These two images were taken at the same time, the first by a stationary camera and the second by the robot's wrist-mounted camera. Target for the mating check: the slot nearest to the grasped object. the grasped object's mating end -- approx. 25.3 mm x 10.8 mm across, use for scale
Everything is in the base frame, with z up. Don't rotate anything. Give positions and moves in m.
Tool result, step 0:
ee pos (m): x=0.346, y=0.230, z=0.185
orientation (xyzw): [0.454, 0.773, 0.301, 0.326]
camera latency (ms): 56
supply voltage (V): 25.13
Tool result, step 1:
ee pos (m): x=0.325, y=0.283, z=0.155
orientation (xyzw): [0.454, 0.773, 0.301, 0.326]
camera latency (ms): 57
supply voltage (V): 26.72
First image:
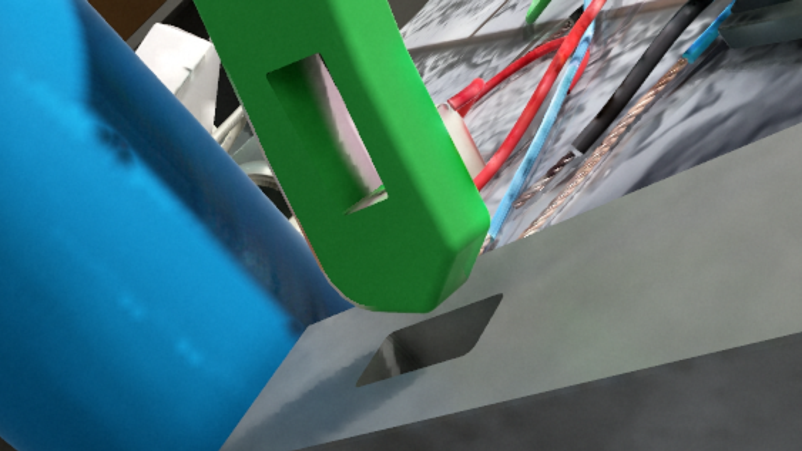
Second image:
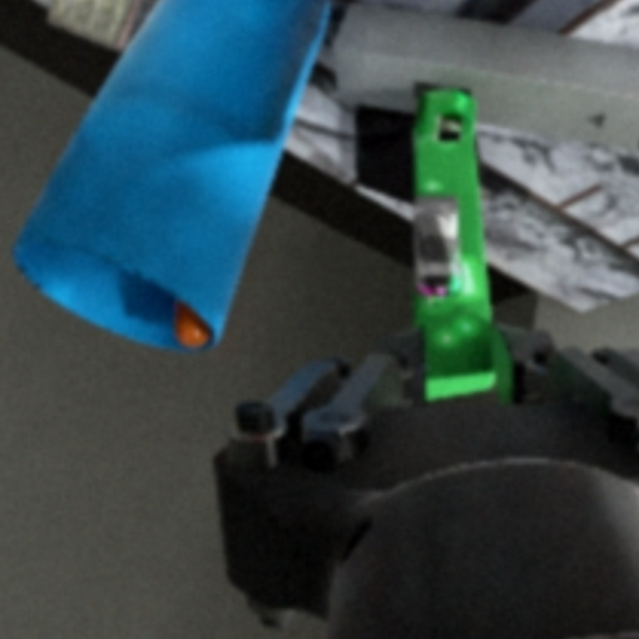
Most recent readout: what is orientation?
[0.454, 0.773, 0.301, 0.326]
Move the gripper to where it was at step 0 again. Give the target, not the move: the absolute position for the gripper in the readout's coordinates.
x=0.346, y=0.230, z=0.185
